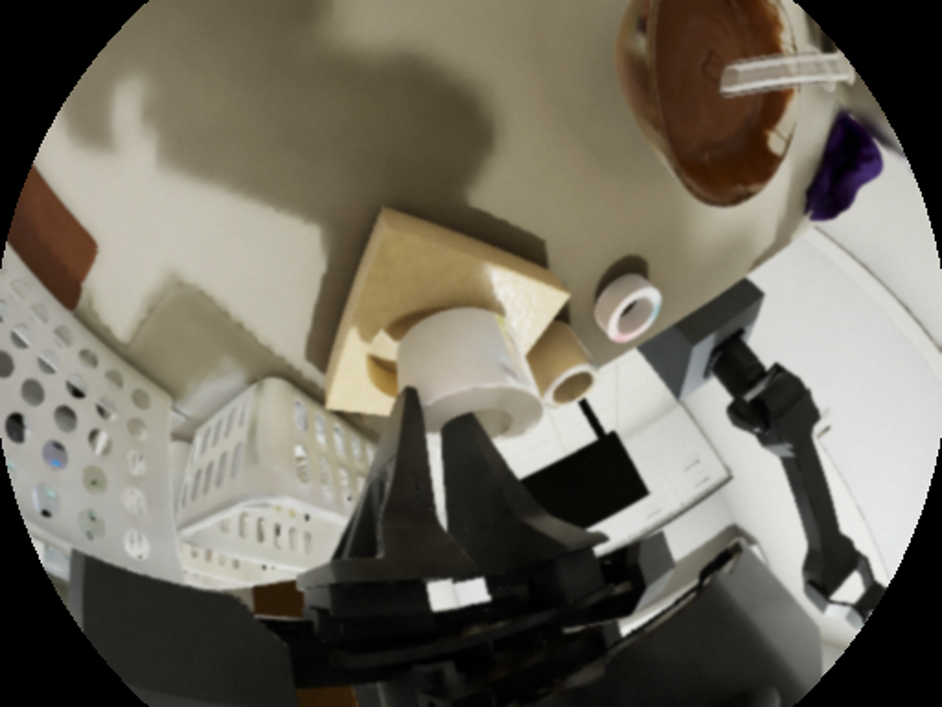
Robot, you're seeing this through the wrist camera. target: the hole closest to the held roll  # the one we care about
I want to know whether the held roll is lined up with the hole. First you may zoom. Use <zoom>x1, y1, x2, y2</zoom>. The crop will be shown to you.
<zoom>260, 170, 580, 490</zoom>
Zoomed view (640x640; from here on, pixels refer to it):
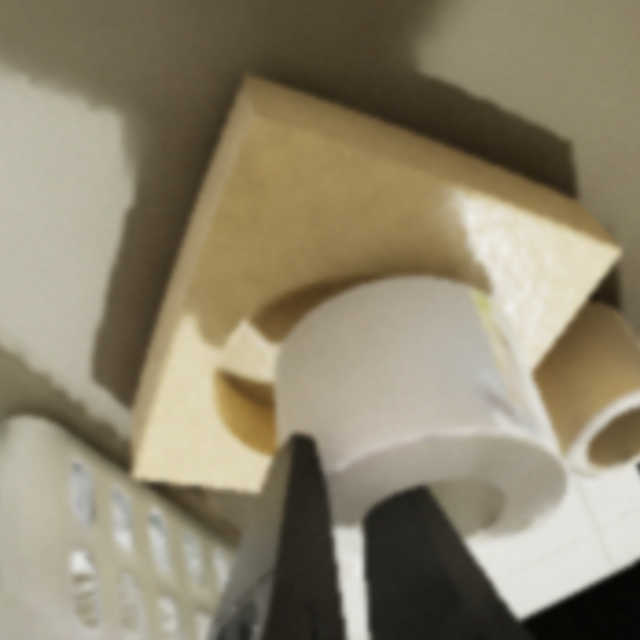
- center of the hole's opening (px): x=341, y=381
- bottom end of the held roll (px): x=396, y=371
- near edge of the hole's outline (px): x=305, y=284
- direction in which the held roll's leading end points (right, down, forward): [-0.19, -0.74, 0.65]
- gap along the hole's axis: 3.4 mm
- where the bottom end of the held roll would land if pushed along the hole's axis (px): x=393, y=361
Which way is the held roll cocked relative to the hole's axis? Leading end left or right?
right
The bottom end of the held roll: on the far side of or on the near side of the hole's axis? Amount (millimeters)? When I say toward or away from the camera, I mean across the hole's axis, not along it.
near side, 0.8 mm
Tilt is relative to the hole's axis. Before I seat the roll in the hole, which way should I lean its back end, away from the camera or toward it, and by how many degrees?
Toward the camera, by 2.2 degrees.
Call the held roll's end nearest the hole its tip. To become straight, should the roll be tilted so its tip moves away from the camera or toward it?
It should be tilted so its tip moves away from the camera.
